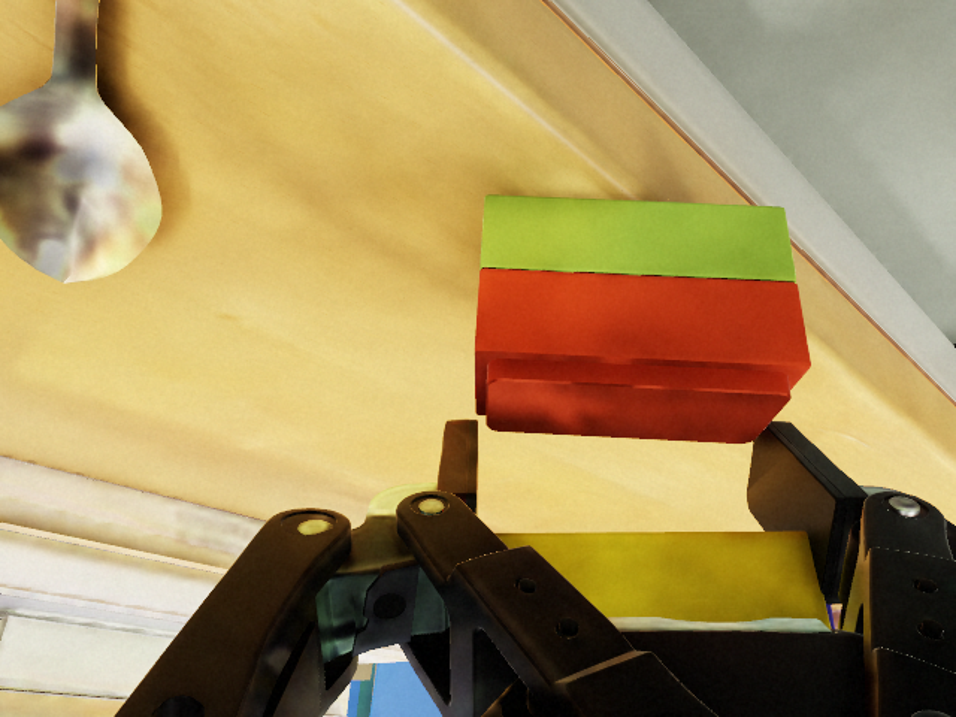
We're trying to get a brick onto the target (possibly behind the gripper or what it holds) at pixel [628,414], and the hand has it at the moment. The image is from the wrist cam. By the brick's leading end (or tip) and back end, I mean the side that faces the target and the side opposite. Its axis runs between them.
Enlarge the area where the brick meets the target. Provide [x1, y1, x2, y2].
[370, 147, 940, 717]
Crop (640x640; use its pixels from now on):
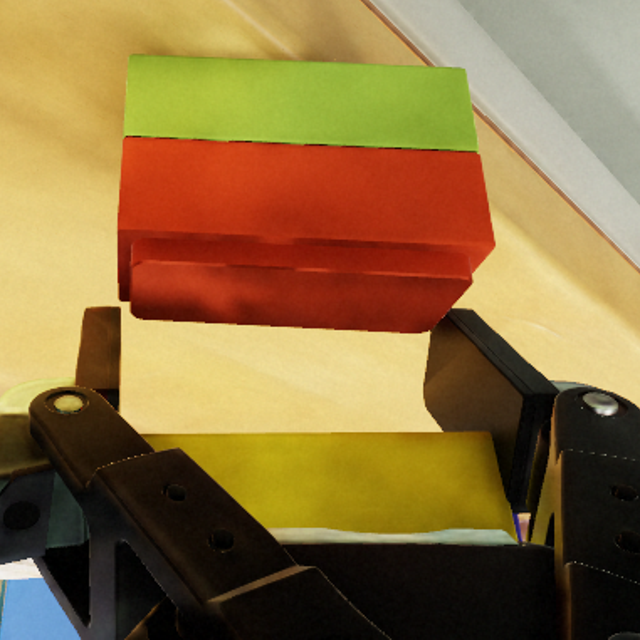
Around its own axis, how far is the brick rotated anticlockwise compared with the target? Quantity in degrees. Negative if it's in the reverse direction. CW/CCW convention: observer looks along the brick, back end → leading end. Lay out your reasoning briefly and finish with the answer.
Across its leading end, its midline runs from (109, 456) to (458, 454)
Matched to the target, that would run from (109, 457) to (460, 453)
So it's rolled about 1° clockwise
Answer: -1
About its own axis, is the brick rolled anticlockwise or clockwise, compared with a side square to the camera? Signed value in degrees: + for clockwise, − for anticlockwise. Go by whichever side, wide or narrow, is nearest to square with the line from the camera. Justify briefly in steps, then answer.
Across its leading end, its midline runs from (109, 456) to (458, 454)
Square to the camera, that would run from (113, 465) to (469, 444)
So it's rolled about 12° clockwise
Answer: 12
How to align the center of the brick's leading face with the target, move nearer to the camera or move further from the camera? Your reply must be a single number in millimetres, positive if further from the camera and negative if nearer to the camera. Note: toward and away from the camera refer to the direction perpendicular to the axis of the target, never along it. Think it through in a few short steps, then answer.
Leading end at (284, 455), target at (290, 301)
Gap along the axis ≈ 25.2 mm
Pushed straight on, it lands at (280, 326)
Its miss has a component of 25.0 px further from the camera
Scale that way ≈ 2.03 px/mm
Offset = 25.0 / 2.03 = 12.3 mm
Answer: -12.3
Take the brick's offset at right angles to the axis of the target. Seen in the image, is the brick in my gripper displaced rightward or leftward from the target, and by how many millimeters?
Leftward, 2.0 mm
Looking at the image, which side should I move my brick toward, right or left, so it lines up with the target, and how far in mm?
Right, 2.0 mm
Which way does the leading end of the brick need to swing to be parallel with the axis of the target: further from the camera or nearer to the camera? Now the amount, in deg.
0°
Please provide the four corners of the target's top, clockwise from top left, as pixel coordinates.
(129, 260), (481, 278), (428, 336), (128, 320)
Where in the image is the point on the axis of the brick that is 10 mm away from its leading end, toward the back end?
(290, 512)
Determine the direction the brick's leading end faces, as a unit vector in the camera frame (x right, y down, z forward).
[-0.01, -0.88, 0.48]
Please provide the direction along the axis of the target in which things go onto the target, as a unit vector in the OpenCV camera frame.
[0.06, -0.89, 0.46]
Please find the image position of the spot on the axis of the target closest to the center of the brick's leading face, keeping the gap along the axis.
(295, 438)
